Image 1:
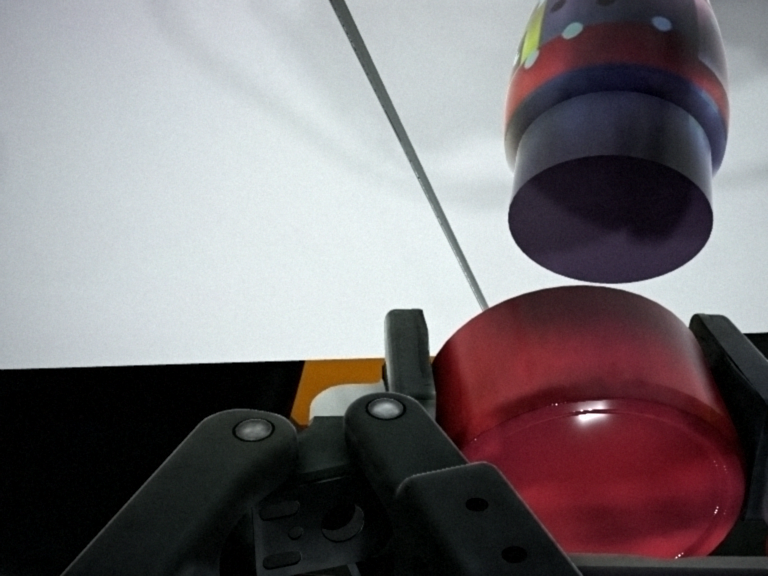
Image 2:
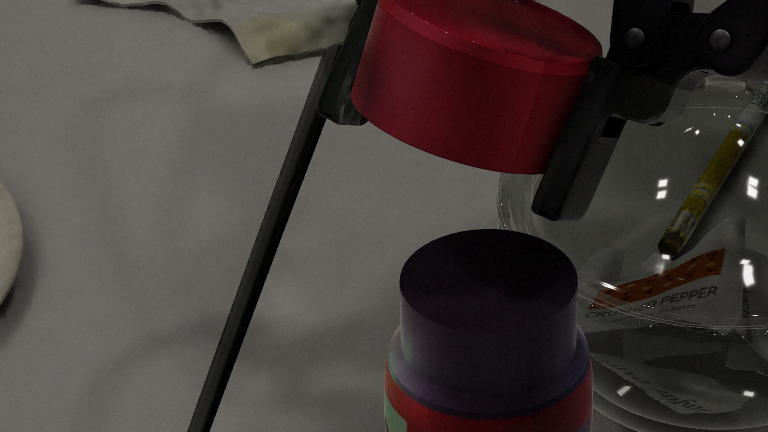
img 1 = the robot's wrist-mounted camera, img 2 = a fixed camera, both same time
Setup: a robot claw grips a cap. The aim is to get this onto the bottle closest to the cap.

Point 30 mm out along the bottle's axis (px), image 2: [488, 173]
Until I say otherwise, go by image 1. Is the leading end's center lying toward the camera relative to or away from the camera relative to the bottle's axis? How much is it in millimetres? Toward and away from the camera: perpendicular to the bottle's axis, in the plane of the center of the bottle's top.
Away, 1 mm
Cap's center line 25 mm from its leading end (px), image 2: [493, 25]
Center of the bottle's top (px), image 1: [606, 224]
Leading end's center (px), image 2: [460, 126]
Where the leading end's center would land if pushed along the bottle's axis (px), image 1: [575, 224]
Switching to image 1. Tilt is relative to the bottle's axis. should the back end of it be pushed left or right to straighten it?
left
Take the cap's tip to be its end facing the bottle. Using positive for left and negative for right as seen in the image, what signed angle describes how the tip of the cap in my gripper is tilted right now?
11°
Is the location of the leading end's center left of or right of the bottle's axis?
Left
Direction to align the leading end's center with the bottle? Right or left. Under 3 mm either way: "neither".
Right
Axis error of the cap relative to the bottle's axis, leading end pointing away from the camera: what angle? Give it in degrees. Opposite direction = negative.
19
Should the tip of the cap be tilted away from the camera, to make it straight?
No
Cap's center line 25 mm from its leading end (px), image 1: [581, 500]
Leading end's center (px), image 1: [561, 395]
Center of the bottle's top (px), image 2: [488, 279]
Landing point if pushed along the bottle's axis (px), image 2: [462, 274]
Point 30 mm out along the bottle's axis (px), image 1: [600, 345]
